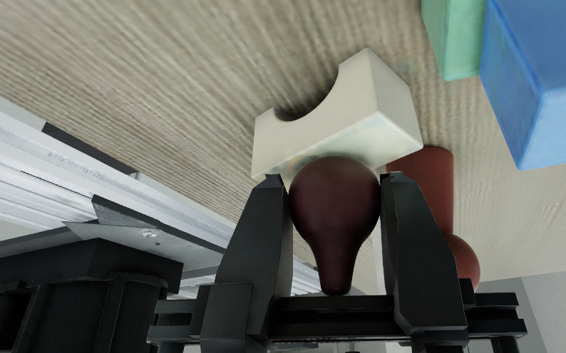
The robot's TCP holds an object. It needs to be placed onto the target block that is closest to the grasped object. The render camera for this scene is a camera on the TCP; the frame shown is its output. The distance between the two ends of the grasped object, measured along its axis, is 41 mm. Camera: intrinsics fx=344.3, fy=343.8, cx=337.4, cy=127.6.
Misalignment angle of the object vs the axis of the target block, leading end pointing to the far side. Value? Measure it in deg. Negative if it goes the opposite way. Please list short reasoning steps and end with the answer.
If it were straight, the object would be seen about 64° from end-on
It's seen about 57° from end-on
Its tail end leans 64 - 57 = 7° to the near side, so its leading end points to the far side
So: 7

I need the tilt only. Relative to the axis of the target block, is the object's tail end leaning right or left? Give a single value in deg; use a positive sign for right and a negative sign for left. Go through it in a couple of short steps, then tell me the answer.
Leading end at (334, 177)
30 mm back along its center line: (335, 259)
If it were straight, that would be at (340, 262)
The difference has a component of 5.1 px left
At about 3.15 px/mm, that's 5.1 / 3.15 = 1.6 mm
Its tail end leans asin(1.6 / 30) = 3° that way, so its leading end points right
So: -3

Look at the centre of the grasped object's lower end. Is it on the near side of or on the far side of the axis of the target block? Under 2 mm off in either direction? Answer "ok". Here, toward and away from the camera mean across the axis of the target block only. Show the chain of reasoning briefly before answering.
Leading end at (334, 177), target block at (334, 164)
Gap along the axis ≈ 3.9 mm
Pushed straight on, it lands at (334, 168)
Its miss has a component of 4.0 px to the far side
Scale that way ≈ 1.27 px/mm
Offset = 4.0 / 1.27 = 3.1 mm
So: far side

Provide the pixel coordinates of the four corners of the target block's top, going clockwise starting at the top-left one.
(249, 179), (379, 112), (425, 148), (303, 199)

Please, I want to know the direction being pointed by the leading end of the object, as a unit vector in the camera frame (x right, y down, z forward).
[-0.01, -0.75, 0.66]

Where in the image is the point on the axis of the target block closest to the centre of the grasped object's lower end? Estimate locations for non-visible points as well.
(334, 174)
